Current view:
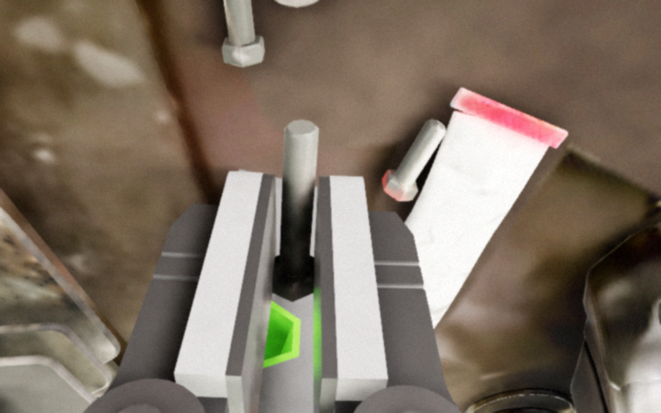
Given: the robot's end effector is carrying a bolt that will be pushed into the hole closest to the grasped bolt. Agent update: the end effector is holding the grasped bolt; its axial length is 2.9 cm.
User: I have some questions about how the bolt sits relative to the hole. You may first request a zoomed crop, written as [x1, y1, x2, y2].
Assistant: [90, 13, 490, 413]
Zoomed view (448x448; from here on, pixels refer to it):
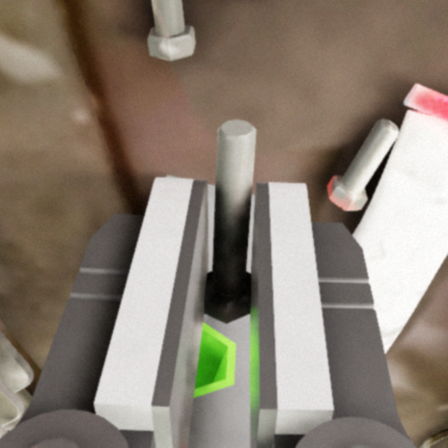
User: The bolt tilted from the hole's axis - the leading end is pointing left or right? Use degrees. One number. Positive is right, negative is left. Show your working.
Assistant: Leading end at [227, 304]
20 mm back along its center line: [231, 193]
If it were straight, that would be at [264, 209]
The difference has a component of 36.2 px left
At about 7.45 px/mm, that's 36.2 / 7.45 = 4.9 mm
Its tail end leans asin(4.9 / 20) = 14° that way, so its leading end points right
=> 14
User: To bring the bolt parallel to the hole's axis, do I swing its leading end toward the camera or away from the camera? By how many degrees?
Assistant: away, 5°
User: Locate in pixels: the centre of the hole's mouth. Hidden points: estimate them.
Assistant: [193, 356]
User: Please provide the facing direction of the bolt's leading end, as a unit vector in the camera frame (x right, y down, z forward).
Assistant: [-0.07, 0.84, 0.55]
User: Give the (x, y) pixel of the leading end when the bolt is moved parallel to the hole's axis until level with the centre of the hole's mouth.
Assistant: [206, 359]
